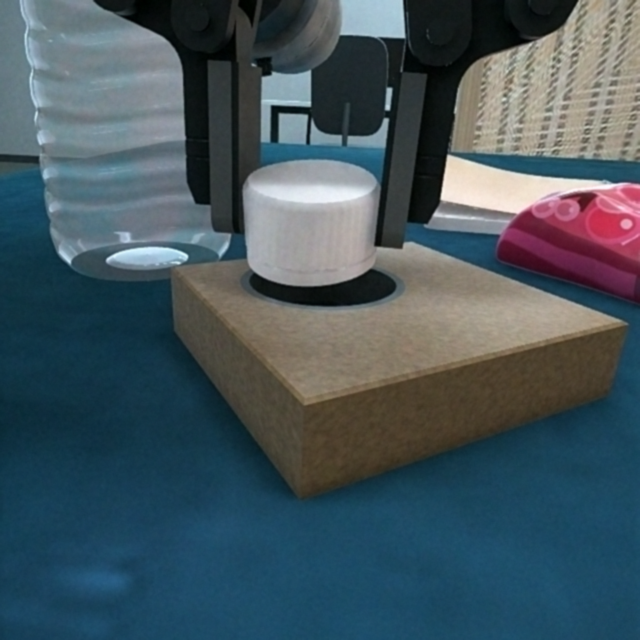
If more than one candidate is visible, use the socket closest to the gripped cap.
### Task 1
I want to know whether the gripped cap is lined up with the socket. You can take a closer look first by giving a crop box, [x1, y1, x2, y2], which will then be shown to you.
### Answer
[150, 90, 430, 370]
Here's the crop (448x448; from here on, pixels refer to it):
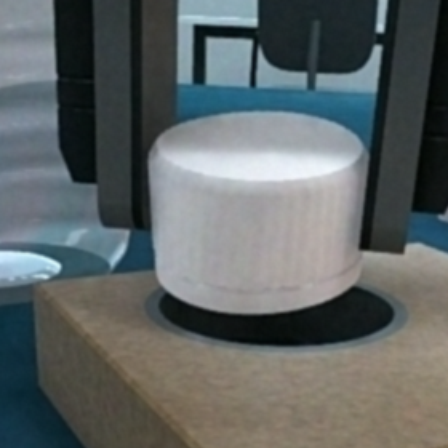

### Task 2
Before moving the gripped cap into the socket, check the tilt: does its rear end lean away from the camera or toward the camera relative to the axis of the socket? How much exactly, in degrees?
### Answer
11 degrees toward

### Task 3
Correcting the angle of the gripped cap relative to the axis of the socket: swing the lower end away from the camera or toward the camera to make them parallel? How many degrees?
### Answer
11 degrees toward

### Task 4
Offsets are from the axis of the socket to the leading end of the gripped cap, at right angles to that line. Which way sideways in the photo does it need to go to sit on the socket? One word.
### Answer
right

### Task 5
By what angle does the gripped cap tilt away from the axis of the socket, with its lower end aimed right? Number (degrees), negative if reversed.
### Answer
1

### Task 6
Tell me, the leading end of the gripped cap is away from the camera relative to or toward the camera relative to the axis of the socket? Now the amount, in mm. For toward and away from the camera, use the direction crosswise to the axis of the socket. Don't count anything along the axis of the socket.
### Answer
1 mm away

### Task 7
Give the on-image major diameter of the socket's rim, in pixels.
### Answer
236

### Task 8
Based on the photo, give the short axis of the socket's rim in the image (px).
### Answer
73

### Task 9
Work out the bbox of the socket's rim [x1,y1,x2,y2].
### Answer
[158, 272, 394, 346]

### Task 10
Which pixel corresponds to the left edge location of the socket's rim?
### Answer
(158, 300)

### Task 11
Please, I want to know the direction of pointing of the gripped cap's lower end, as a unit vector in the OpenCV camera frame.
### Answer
[-0.03, 0.83, 0.55]

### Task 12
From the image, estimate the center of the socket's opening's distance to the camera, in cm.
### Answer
13.9 cm

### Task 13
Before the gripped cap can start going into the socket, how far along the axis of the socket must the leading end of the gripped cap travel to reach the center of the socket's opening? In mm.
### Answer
6 mm

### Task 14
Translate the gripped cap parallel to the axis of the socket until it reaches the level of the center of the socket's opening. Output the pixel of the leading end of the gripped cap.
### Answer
(256, 303)

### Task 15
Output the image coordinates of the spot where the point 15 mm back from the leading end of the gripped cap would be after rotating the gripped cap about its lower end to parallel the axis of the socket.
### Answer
(261, 172)

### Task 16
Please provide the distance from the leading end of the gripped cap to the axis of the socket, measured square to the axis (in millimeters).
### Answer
3
